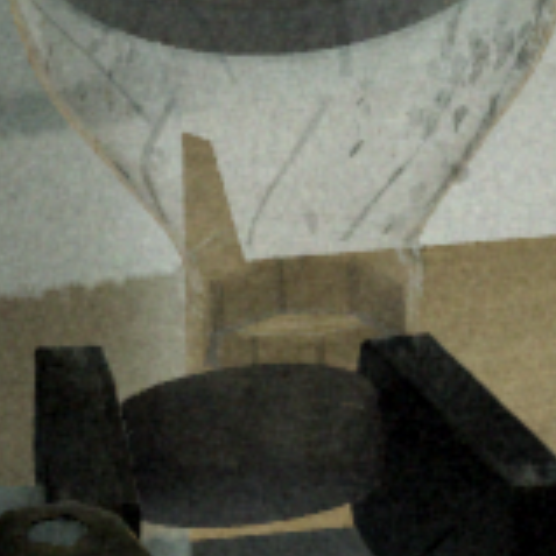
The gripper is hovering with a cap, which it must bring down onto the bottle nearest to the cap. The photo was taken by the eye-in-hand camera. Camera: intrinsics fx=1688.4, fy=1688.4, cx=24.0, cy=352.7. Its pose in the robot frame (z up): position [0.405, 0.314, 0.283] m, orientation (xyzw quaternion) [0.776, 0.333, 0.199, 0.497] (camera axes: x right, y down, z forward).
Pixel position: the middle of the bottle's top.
[303, 352]
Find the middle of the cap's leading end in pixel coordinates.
[240, 406]
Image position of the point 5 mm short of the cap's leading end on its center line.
[246, 454]
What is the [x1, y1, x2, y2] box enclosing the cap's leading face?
[107, 361, 375, 444]
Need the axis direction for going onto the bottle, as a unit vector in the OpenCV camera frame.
[0.02, -0.90, 0.43]
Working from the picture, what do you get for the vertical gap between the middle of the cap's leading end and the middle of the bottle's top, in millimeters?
8
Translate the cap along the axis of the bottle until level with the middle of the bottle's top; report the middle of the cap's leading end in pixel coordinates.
[237, 331]
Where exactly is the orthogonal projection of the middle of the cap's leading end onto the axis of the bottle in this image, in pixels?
[306, 425]
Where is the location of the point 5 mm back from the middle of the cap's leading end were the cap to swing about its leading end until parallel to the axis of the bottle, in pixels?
[241, 453]
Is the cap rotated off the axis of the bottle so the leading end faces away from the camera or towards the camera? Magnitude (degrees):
7.0° towards
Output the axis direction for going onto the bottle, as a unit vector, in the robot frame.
[0.00, 0.00, -1.00]
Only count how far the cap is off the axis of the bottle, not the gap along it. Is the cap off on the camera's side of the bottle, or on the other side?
the camera's side
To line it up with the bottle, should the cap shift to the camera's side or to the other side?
the other side
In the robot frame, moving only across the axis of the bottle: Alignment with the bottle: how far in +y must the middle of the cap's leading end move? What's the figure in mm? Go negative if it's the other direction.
+2
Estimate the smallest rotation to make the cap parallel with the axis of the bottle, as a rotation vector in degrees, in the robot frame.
[0, -9, 0]
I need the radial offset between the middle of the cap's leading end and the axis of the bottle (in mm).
9
